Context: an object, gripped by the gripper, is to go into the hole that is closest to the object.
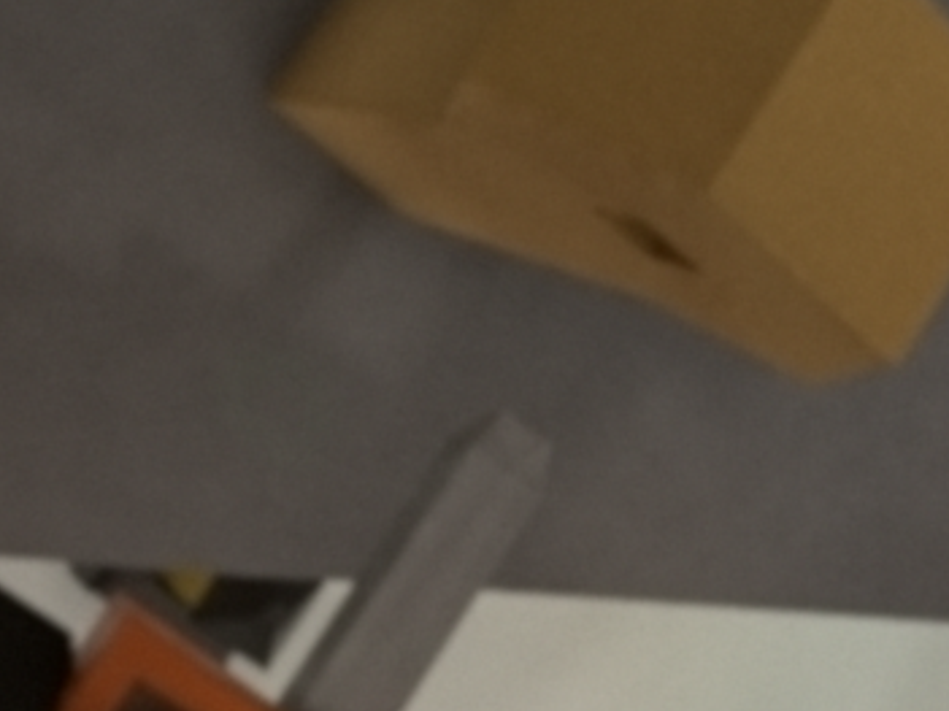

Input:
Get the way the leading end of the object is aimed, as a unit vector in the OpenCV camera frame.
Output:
[0.57, -0.79, 0.22]
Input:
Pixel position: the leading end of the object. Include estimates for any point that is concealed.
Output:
x=520, y=425
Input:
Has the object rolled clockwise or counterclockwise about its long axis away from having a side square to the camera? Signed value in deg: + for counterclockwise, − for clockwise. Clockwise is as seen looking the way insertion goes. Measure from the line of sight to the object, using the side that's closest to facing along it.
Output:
-13.9
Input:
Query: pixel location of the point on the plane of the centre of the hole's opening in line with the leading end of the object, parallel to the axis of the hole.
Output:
x=671, y=196
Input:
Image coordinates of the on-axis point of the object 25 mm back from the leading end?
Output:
x=339, y=704
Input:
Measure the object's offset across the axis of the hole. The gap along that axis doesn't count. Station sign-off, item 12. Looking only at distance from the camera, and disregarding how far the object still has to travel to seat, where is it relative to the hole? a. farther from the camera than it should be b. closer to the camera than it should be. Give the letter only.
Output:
b
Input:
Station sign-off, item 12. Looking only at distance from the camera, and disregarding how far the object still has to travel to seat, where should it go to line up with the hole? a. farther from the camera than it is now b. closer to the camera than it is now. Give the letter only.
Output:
a
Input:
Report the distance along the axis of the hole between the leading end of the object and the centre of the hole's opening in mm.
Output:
22.0 mm
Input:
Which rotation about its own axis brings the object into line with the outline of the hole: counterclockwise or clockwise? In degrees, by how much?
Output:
Clockwise, 20.2 degrees
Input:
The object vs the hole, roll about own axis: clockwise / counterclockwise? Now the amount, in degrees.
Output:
Counterclockwise, 20.2 degrees
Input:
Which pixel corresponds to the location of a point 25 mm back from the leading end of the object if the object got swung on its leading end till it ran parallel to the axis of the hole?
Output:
x=338, y=702
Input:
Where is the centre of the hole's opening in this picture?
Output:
x=647, y=240
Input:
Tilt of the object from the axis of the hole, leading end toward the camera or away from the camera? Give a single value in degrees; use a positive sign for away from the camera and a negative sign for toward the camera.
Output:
1.9
